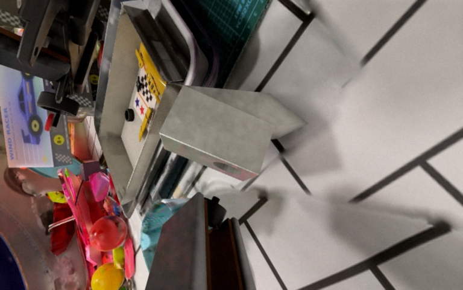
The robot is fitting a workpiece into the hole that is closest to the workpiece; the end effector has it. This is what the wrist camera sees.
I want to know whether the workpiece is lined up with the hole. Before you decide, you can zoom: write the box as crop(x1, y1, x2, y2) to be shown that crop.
crop(170, 130, 270, 230)
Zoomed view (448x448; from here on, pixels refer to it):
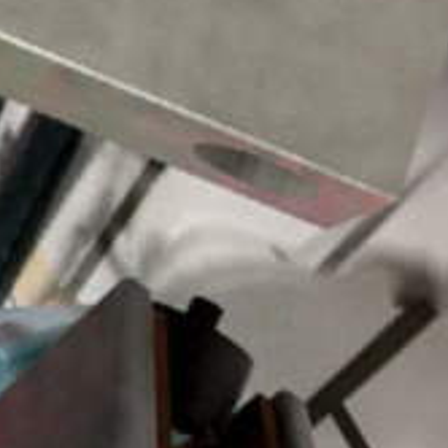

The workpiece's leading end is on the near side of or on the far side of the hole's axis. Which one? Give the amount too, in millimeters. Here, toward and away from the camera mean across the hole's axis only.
near side, 8.0 mm

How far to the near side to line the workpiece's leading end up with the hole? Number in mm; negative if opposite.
-8.0

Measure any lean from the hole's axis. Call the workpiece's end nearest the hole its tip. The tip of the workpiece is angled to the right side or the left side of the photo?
It is angled to the right side.

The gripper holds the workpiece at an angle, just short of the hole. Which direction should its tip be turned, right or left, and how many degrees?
Left, 7 degrees

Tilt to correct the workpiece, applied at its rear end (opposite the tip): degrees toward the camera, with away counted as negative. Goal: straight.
-10°

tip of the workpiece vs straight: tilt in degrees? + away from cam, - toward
+10°
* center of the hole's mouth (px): (256, 172)
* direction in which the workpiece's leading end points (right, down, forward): [0.43, -0.77, 0.47]
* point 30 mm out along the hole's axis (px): (169, 400)
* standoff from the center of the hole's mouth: 18.5 mm
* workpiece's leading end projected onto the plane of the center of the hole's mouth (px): (263, 159)
